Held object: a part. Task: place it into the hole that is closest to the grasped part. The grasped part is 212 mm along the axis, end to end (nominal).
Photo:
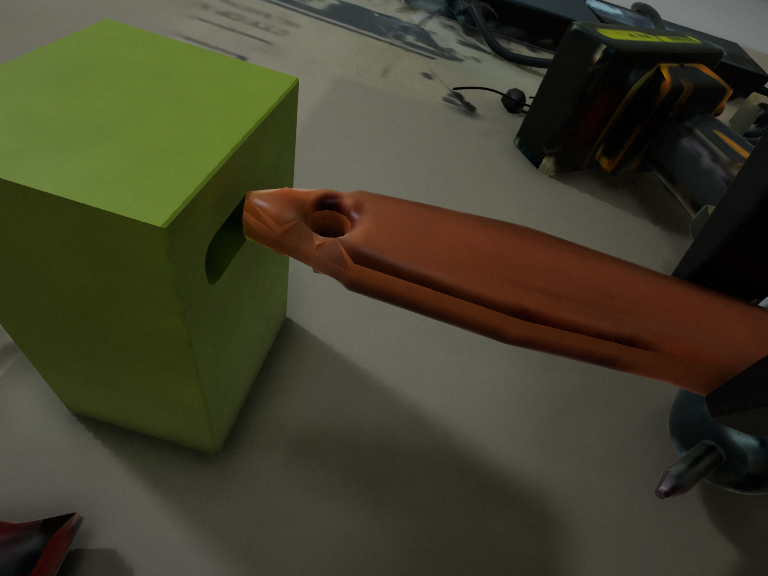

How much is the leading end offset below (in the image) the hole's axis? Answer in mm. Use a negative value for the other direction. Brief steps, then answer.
Leading end at x=242, y=204, hole at x=232, y=236
Gap along the axis ≈ 3.4 mm
Pushed straight in, it lands at x=225, y=199
Its miss has a component of 33.4 px up in the image
Scale that way ≈ 4.94 px/mm
Offset = 33.4 / 4.94 = 6.8 mm
So: -6.8
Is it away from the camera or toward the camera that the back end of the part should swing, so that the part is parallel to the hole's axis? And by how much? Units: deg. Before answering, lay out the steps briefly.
Leading end at x=242, y=204
50 mm back along its center line: x=492, y=279
If it were straight, that would be at x=491, y=280
The difference has a component of 0.5 px toward the camera
At about 1.28 px/mm, that's 0.5 / 1.28 = 0.4 mm
Its back end leans asin(0.4 / 50) = 0° that way
So: 0°
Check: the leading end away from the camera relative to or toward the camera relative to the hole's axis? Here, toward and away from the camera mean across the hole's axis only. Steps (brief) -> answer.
Leading end at x=242, y=204, hole at x=232, y=236
Gap along the axis ≈ 3.4 mm
Pushed straight in, it lands at x=225, y=199
Its miss has a component of 17.0 px toward the camera
Scale that way ≈ 1.9 px/mm
Offset = 17.0 / 1.9 = 8.9 mm
So: Toward
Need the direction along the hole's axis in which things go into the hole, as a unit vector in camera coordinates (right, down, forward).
[-0.96, -0.29, -0.01]
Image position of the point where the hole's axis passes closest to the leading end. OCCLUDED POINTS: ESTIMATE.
x=248, y=241
